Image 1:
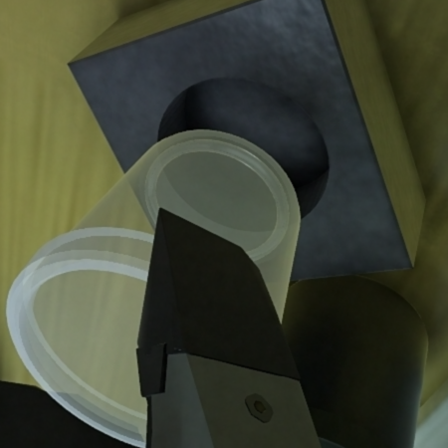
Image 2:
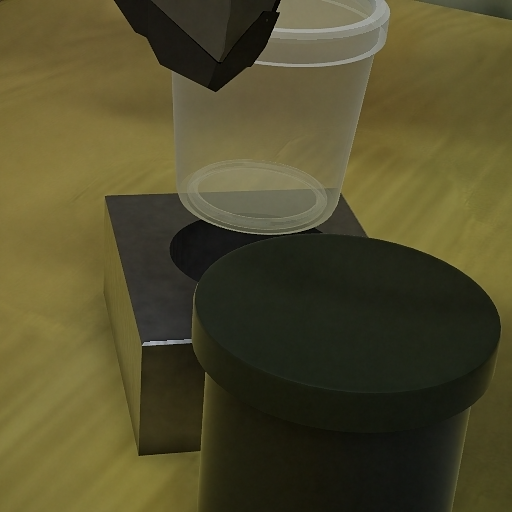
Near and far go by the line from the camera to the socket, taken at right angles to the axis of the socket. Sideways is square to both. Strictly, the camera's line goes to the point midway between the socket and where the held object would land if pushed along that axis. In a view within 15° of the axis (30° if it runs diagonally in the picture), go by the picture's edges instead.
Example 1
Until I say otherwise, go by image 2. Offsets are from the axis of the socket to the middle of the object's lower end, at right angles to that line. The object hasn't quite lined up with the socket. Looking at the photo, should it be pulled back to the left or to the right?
It should be pulled back to the right.
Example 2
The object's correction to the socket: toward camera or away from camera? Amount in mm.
Away from camera, 2.1 mm.
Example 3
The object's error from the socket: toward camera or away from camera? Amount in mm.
Toward camera, 2.1 mm.
